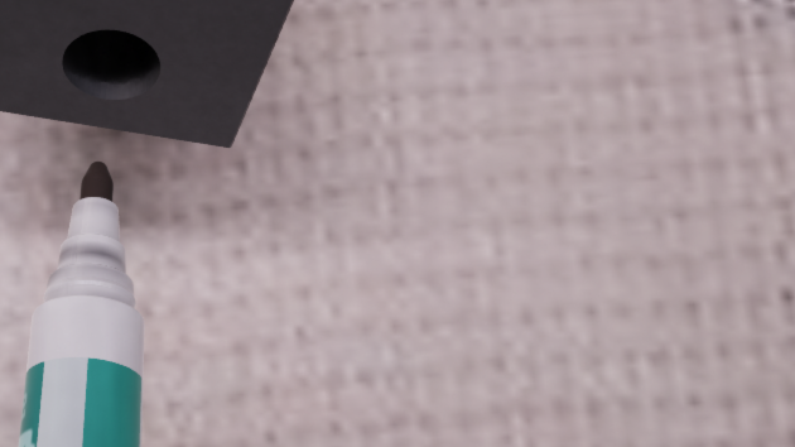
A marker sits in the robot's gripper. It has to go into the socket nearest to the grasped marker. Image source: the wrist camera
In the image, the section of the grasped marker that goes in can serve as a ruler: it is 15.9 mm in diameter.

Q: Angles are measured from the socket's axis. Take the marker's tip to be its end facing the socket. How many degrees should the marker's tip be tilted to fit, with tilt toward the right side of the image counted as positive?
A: 2°
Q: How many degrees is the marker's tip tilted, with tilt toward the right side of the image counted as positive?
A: -2°
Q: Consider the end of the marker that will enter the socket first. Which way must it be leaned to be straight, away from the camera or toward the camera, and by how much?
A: Away from the camera, 2°
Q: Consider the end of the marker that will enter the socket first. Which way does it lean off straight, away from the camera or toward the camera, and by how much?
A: Toward the camera, 2°
